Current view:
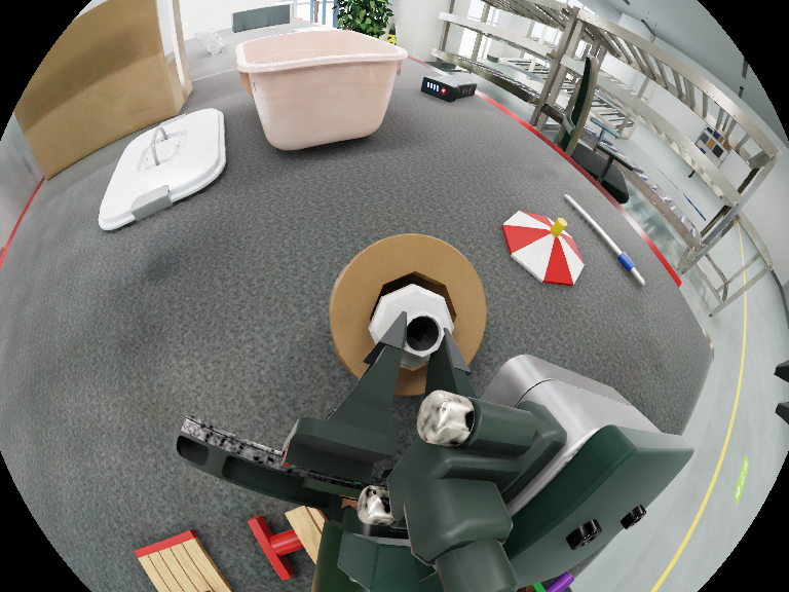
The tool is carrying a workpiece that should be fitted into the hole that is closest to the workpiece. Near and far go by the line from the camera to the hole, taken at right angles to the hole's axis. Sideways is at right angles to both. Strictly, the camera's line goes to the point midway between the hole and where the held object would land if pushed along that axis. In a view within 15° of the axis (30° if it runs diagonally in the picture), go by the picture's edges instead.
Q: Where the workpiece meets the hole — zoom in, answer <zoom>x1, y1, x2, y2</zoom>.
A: <zoom>310, 230, 510, 430</zoom>
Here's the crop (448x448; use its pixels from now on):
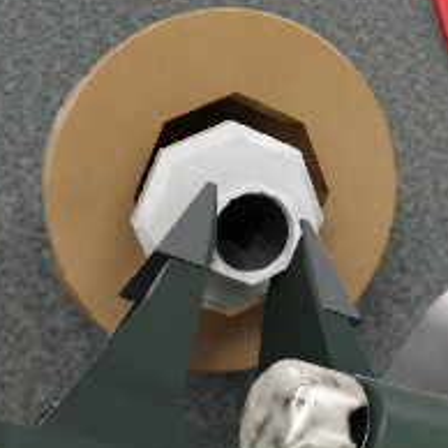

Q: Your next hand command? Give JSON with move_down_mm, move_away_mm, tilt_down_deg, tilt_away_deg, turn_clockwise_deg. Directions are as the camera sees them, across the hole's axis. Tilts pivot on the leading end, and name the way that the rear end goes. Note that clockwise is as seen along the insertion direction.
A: {"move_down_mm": -6.2, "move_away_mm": 1.4, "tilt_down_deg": -2, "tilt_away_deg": 0, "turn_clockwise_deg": 0}

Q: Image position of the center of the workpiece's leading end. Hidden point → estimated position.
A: (225, 217)

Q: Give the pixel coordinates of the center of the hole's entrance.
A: (235, 195)

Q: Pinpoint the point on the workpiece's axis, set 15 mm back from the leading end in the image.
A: (243, 228)

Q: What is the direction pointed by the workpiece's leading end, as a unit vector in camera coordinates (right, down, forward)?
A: [-0.22, -0.07, 0.97]

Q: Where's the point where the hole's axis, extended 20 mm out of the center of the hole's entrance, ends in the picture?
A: (262, 205)

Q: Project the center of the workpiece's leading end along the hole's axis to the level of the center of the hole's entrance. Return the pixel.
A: (222, 215)

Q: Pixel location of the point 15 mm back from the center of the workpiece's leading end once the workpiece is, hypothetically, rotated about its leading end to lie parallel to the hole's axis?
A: (244, 226)

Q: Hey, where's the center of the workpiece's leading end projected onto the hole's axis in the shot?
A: (239, 197)
